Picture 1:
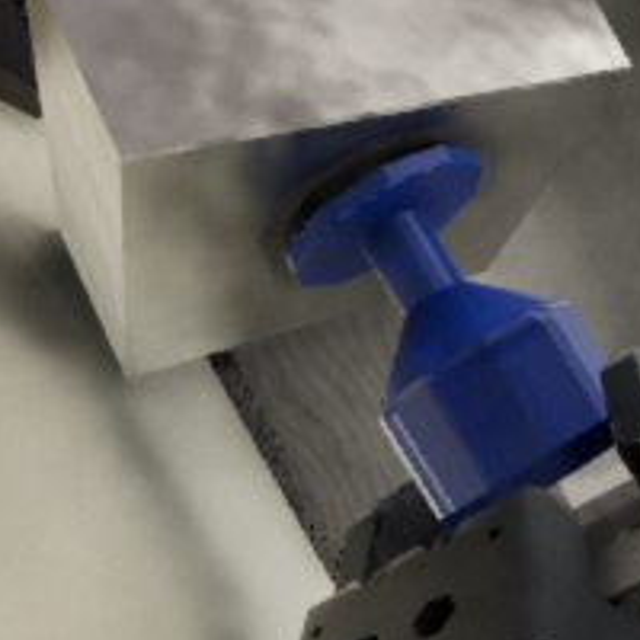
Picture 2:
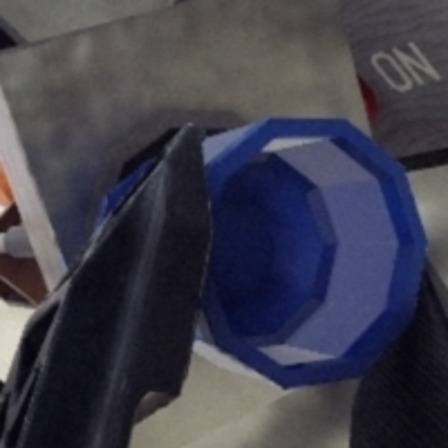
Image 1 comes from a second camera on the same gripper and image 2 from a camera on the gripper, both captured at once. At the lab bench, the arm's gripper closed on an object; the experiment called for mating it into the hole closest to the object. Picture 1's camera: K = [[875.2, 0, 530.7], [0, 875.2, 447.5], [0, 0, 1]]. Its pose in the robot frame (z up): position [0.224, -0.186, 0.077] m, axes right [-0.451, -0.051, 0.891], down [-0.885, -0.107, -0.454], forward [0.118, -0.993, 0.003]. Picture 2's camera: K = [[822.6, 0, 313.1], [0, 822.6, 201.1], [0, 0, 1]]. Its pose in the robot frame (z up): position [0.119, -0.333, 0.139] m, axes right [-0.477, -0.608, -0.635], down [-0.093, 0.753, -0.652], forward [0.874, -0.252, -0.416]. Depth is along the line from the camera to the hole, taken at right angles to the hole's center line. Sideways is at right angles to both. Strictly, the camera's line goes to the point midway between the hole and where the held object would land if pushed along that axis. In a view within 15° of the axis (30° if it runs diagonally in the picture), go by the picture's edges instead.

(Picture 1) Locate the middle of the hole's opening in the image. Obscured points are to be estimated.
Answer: (381, 208)

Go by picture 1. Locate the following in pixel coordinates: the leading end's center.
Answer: (380, 211)

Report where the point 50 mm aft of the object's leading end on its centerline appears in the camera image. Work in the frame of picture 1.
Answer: (511, 423)

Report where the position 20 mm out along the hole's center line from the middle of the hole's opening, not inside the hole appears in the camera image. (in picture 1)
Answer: (422, 290)

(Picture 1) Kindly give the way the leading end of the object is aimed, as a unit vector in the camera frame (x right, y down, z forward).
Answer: [-0.52, -0.85, 0.00]

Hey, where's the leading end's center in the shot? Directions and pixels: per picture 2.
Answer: (181, 248)

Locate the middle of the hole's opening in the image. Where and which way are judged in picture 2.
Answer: (198, 218)

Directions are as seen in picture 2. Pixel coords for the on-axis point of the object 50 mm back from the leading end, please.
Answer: (279, 249)

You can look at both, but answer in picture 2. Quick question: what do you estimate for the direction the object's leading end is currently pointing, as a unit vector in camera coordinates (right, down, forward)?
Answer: [-0.49, 0.05, 0.87]

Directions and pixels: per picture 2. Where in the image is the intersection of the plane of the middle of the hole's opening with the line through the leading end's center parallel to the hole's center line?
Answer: (175, 246)

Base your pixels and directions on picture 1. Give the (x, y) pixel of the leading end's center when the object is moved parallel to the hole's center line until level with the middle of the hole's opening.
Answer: (371, 192)

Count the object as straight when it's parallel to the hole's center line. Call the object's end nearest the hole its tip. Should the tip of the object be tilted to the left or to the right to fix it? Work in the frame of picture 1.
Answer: The tip should be tilted to the right.

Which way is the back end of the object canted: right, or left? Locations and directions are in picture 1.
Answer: It's canted right.

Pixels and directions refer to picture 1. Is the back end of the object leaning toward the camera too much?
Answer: No

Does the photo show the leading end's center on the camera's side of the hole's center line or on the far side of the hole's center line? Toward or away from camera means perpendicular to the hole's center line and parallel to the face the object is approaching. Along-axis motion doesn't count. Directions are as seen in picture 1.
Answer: Camera's side

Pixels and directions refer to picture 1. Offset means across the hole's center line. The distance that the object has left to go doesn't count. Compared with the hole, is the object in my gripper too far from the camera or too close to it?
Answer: It's too close to the camera.

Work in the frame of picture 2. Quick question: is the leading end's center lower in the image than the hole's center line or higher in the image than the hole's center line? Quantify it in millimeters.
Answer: Lower, 8.2 mm

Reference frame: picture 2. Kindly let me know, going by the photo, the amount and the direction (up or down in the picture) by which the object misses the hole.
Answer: Down, 8.2 mm
